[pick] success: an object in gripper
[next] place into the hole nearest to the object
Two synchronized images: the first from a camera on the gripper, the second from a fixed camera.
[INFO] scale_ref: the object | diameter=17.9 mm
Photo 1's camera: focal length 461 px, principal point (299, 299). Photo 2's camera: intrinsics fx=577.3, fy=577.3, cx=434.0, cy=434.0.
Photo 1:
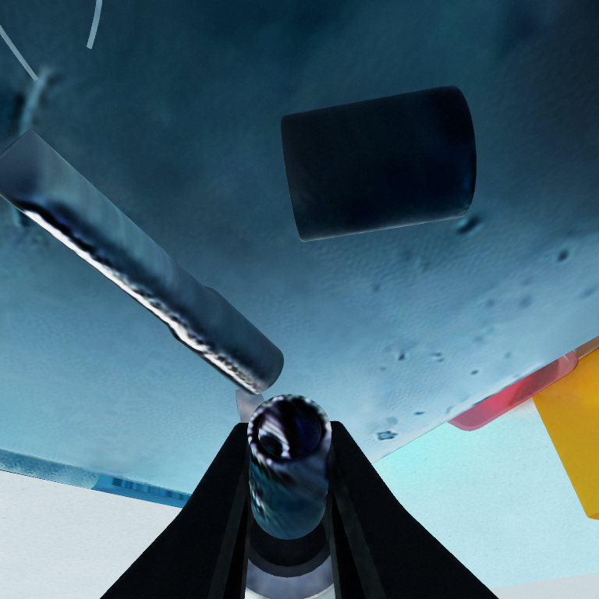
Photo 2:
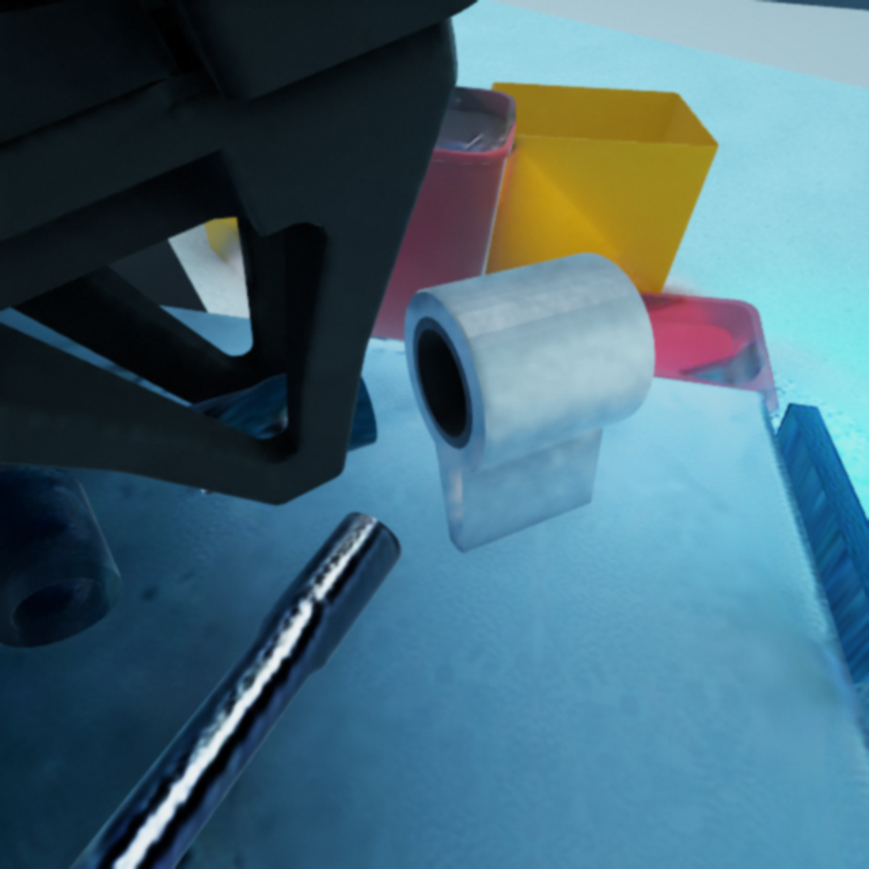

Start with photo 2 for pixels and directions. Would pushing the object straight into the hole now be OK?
Yes. It's lined up and straight, so slide it straight in.
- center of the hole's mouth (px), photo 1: (288, 518)
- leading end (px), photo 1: (288, 500)
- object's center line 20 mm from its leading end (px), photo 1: (289, 460)
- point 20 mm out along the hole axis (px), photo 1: (289, 487)
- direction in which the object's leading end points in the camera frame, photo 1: [-0.02, 0.73, 0.68]
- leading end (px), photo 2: (360, 399)
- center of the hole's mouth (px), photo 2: (440, 384)
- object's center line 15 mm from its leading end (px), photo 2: (285, 423)
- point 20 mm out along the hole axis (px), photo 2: (349, 410)
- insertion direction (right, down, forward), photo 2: [0.90, -0.29, 0.32]
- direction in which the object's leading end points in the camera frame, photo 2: [0.90, -0.31, 0.30]
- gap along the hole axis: 17.7 mm
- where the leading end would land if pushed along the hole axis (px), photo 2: (441, 376)
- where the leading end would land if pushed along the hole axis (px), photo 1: (287, 527)
